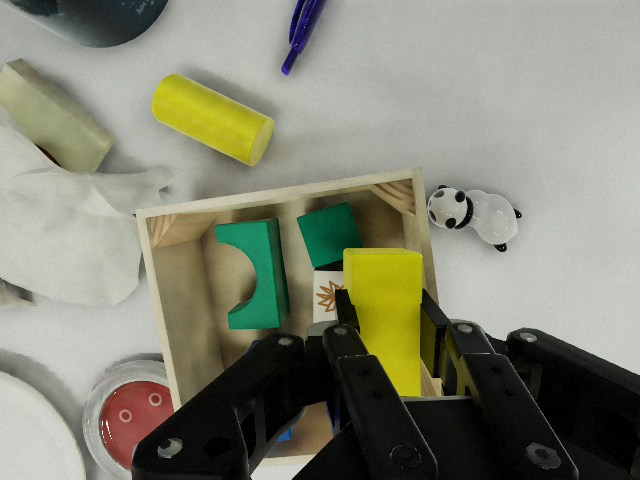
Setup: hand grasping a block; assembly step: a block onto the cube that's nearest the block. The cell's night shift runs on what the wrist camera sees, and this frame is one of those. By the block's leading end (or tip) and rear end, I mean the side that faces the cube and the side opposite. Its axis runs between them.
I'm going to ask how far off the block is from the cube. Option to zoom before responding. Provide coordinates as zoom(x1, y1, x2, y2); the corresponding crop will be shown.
zoom(280, 200, 480, 400)
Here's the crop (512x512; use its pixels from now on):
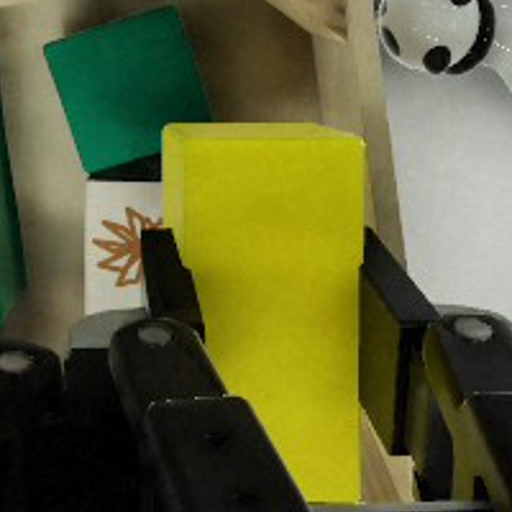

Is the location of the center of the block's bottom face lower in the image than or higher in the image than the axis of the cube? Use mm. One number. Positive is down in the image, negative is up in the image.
0.1

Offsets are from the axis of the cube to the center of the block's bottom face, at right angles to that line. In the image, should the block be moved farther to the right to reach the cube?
No

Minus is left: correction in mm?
-16.1 mm

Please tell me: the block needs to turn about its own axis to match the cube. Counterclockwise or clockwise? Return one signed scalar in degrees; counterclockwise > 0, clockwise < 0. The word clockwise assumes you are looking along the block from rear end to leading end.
-1

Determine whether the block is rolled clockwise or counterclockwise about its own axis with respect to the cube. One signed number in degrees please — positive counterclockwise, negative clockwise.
1

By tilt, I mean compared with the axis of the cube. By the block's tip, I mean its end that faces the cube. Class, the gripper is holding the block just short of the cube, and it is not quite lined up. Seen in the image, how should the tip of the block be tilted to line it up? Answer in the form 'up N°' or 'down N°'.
up 3°

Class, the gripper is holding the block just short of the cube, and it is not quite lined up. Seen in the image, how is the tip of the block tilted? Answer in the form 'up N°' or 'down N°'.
down 3°

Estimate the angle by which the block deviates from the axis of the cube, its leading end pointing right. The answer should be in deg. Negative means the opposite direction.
-6

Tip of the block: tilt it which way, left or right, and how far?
6° to the right

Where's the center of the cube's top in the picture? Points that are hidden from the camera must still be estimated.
[156, 253]

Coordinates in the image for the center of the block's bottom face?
[239, 280]

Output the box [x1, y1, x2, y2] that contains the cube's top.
[82, 178, 233, 327]

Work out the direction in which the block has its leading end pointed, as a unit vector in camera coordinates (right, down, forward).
[-0.02, -0.06, 1.00]

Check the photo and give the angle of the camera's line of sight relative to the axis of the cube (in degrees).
15

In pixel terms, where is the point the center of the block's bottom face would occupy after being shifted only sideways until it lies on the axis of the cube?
[154, 278]

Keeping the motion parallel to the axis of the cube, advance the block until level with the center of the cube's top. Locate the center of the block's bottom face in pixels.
[234, 255]
